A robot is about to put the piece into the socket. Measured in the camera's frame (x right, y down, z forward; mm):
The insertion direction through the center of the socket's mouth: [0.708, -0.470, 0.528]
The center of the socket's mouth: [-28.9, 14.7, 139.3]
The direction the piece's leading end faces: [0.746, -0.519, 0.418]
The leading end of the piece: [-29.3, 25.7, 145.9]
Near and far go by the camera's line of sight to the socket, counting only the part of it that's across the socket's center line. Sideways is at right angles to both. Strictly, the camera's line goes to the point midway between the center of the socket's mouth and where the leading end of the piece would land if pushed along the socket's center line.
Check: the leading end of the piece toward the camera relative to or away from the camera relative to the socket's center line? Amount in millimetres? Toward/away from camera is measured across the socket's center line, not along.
away, 9 mm

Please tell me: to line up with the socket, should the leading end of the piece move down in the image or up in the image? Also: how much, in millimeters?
up, 9 mm

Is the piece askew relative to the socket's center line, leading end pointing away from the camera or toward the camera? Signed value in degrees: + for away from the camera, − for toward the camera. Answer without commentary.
-7.2

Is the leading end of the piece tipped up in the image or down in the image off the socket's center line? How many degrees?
up, 1.1 degrees
